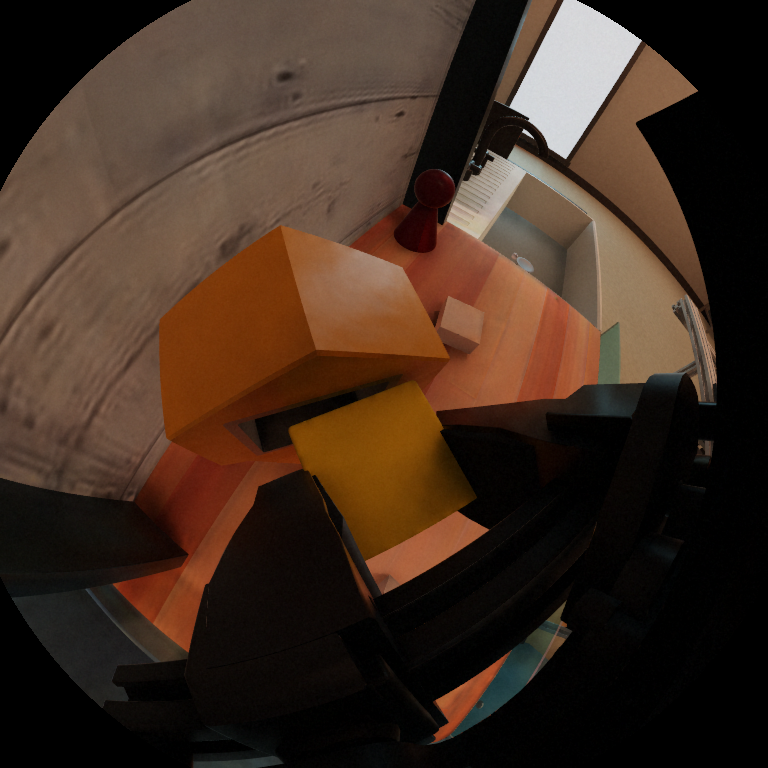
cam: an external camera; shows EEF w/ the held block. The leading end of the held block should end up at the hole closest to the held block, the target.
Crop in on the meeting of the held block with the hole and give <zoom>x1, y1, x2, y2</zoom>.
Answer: <zoom>140, 280, 550, 690</zoom>
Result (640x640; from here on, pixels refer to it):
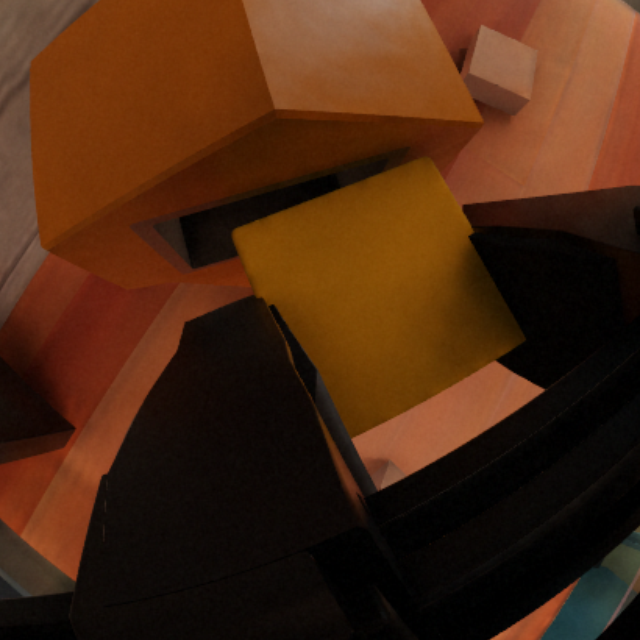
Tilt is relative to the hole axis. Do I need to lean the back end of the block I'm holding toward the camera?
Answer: No.
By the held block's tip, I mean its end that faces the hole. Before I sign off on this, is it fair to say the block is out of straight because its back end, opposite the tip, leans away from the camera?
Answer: No
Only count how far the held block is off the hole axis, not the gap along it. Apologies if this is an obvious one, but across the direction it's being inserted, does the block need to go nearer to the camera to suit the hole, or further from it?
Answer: further
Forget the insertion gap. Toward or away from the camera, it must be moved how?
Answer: Away from the camera
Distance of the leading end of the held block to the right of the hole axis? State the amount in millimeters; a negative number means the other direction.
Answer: 8.1
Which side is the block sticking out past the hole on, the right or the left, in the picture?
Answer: right
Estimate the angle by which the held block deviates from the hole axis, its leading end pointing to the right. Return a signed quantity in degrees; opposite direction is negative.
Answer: -5
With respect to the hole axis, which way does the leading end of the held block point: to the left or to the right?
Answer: left
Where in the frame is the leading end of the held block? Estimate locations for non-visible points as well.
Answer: (328, 228)
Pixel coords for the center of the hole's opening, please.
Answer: (273, 223)
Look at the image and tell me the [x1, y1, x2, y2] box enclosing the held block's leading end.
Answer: [228, 152, 429, 284]
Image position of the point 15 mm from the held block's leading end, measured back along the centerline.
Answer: (370, 312)
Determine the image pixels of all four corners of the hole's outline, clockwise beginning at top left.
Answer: (151, 225), (390, 157), (352, 221), (193, 269)
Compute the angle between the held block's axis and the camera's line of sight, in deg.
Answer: 72
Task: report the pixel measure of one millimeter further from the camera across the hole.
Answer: 1.5
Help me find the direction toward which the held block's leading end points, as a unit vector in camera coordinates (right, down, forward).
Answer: [-0.45, -0.81, 0.37]
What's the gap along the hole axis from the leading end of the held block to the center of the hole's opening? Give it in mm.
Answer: 4.3 mm
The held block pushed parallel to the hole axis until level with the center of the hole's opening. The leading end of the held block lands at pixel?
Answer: (319, 203)
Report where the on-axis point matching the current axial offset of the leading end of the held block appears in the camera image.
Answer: (281, 247)
